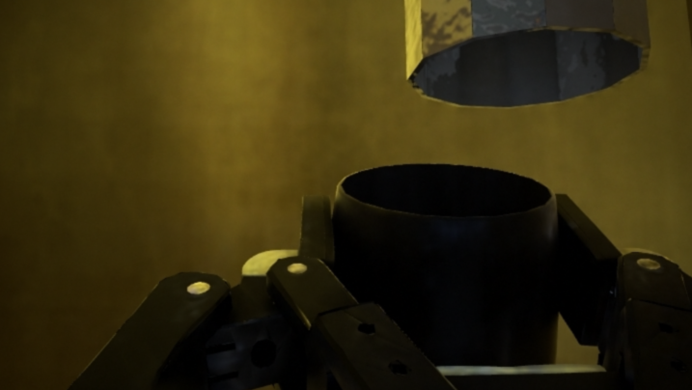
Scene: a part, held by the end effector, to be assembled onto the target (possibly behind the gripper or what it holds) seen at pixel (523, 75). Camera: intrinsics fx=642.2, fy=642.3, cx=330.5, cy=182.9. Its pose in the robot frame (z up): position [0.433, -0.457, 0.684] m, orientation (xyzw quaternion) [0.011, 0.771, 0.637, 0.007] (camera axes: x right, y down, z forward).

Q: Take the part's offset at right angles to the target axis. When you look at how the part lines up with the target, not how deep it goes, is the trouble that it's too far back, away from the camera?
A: Yes
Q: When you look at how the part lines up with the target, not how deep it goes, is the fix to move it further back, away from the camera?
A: No
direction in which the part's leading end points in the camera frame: [0.00, -0.97, -0.26]
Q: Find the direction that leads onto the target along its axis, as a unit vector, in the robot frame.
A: [0.00, 0.00, -1.00]
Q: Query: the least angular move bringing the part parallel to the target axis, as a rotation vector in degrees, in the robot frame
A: [26, -1, 0]
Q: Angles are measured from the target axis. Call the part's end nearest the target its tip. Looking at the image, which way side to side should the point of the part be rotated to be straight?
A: Left
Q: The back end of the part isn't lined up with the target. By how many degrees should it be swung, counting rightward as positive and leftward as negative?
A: +6°
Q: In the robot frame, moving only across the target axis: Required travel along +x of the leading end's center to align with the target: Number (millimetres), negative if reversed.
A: -15.5
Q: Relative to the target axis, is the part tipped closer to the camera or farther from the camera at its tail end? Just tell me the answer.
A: farther
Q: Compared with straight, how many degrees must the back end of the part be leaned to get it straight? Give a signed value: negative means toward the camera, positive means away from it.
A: -25°
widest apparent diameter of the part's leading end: 220 px
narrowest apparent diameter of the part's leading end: 56 px
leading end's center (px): [443, 185]
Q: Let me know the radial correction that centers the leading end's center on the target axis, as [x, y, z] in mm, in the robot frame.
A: [-15.5, -17.4, 0.0]
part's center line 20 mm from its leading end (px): [440, 263]
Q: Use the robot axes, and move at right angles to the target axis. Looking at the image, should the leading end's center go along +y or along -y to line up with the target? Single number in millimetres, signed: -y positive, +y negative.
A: 17.4
